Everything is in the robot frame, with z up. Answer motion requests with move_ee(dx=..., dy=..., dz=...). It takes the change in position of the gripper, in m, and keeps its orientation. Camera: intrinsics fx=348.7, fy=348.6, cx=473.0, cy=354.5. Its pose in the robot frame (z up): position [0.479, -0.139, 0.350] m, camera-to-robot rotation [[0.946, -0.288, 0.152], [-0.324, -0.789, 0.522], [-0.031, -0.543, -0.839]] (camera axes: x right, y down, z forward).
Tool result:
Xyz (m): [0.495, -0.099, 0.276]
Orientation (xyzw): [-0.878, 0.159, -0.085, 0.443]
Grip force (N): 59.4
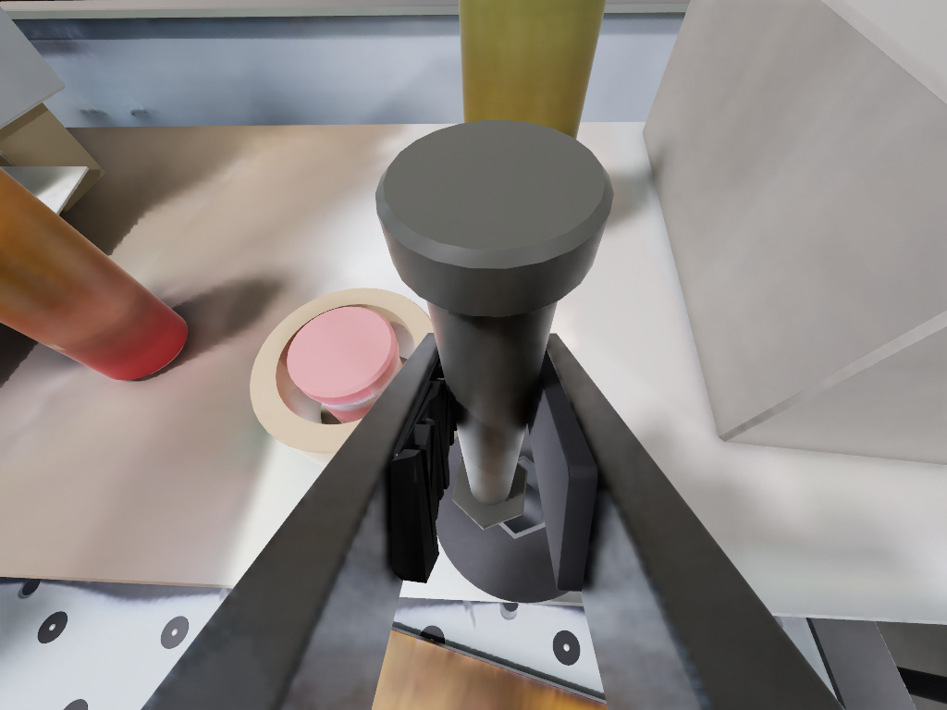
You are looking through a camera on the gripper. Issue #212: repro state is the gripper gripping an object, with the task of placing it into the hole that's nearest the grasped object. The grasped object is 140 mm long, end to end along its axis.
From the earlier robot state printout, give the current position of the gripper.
[0.495, -0.099, 0.276]

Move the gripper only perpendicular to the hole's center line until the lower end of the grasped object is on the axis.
move_ee(dx=0.015, dy=-0.003, dz=0.000)

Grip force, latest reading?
59.4 N
